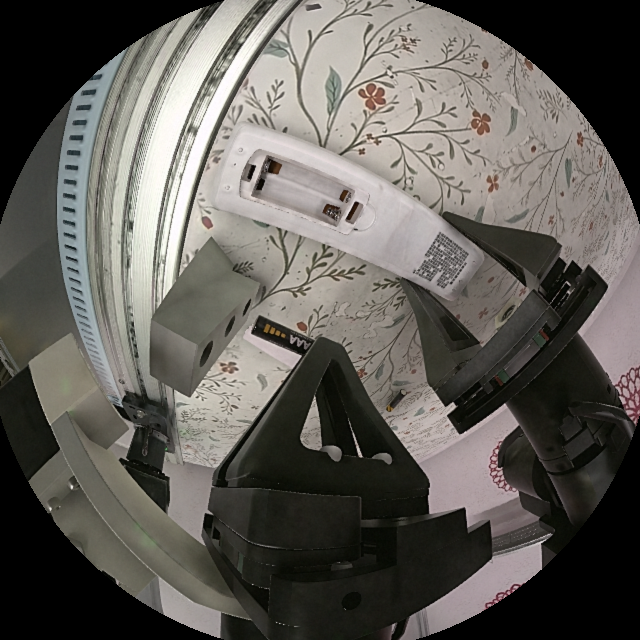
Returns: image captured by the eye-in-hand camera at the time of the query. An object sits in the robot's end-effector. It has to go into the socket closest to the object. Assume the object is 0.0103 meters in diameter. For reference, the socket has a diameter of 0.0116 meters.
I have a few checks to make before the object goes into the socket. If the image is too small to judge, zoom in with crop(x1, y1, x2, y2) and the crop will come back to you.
crop(220, 250, 340, 370)
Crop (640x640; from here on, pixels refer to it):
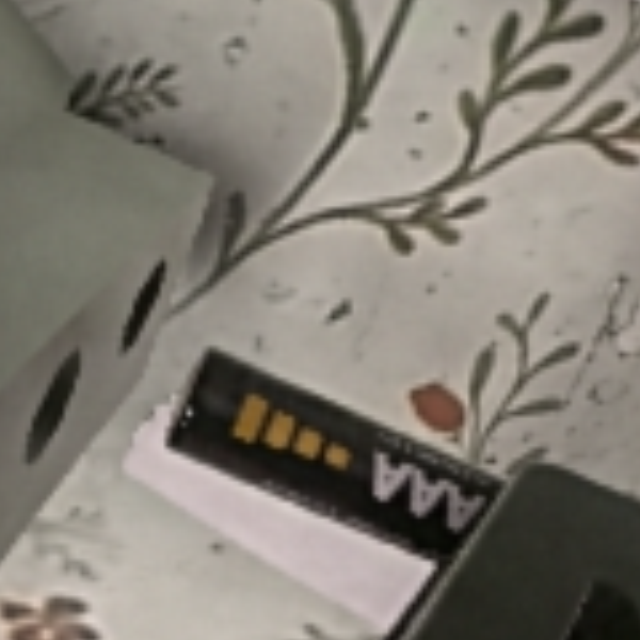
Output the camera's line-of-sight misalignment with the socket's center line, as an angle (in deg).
78.2°
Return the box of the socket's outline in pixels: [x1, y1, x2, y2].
[24, 348, 81, 465]
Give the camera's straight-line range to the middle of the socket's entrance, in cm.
11.3 cm
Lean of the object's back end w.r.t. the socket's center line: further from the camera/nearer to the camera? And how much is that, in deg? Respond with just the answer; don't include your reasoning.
further, 10.7°
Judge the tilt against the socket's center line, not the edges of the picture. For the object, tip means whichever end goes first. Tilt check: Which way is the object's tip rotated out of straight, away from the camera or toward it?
The tip is rotated 10.7° toward the camera.
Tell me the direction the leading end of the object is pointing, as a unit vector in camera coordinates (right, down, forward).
[-0.85, -0.41, -0.32]
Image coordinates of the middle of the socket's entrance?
(53, 407)
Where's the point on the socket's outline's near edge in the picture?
(40, 403)
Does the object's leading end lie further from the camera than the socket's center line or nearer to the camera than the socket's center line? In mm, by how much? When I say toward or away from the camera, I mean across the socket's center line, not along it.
Can't tell exactly from this view: probably between 5.0 mm nearer and 5.0 mm further. I'd look again from closer, or from another side.
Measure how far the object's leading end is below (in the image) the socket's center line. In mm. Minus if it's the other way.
-6.0
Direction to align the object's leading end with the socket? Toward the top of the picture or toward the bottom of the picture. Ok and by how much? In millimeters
down, 6.0 mm
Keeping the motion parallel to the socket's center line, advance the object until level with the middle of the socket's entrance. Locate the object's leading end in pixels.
(82, 347)
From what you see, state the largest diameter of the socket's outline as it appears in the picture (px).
128 px
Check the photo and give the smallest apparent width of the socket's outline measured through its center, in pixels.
26 px
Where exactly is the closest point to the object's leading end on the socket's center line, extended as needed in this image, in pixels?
(153, 454)
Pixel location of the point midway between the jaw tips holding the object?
(538, 552)
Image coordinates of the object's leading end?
(181, 393)
